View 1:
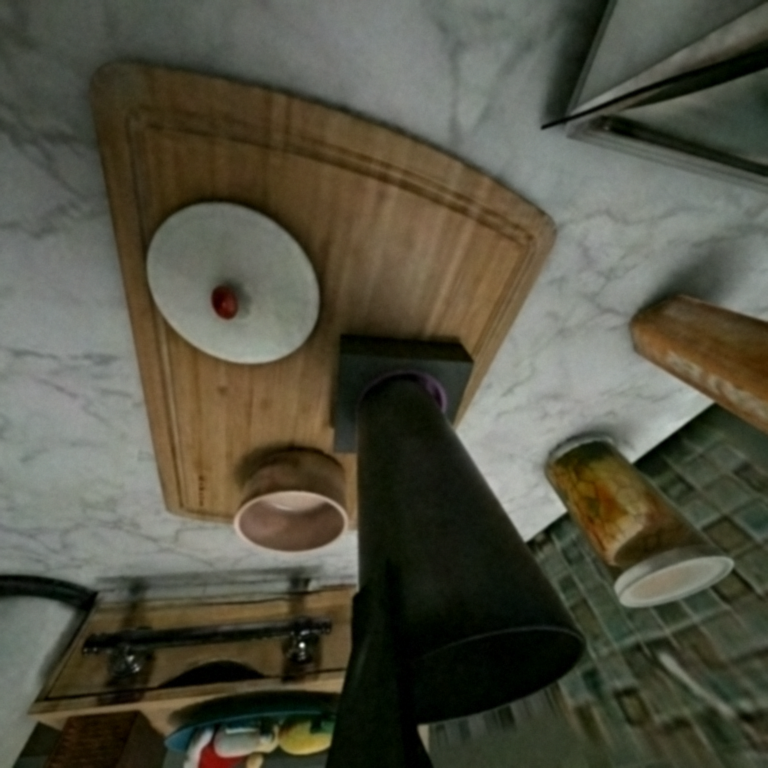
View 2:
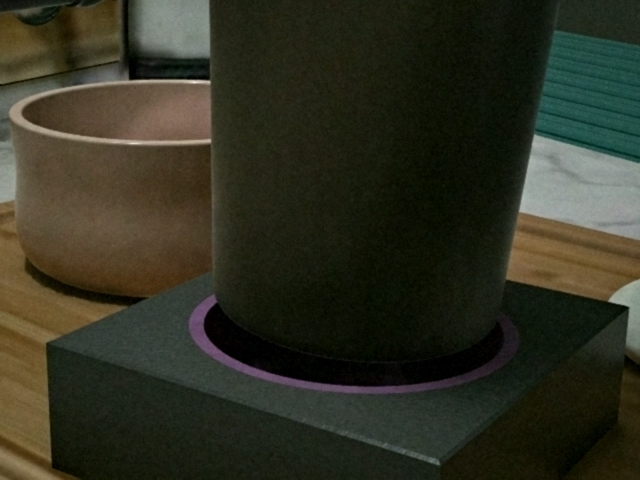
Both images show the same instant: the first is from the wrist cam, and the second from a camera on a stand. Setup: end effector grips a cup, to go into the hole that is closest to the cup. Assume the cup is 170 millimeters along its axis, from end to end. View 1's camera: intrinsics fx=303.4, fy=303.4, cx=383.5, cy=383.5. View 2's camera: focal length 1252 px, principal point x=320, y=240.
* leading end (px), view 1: x=396, y=415
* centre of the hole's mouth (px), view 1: x=401, y=410
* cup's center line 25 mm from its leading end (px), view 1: x=402, y=434
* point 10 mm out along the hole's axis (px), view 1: x=403, y=418
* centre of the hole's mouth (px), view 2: x=353, y=325
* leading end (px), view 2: x=354, y=302
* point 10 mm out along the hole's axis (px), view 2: x=354, y=287
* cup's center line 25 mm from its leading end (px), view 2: x=362, y=209
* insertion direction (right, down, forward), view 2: [-0.02, 0.95, 0.31]
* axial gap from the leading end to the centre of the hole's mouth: 4 mm
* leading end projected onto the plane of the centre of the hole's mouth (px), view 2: x=354, y=317
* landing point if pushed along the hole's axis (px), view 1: x=395, y=412
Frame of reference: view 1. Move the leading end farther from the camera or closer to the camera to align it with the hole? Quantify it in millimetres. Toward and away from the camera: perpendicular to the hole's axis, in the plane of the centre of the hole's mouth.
1 mm closer
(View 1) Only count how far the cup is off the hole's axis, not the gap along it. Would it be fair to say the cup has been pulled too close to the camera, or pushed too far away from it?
pushed
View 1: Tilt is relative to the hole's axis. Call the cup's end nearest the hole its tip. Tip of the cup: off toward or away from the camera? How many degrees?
Away, 3.2°
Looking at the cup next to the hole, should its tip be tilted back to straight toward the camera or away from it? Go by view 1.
Its tip should be tilted back toward the camera.
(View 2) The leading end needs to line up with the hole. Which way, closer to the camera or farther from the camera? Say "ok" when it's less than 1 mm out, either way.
closer
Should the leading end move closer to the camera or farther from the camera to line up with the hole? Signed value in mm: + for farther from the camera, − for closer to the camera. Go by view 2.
-5
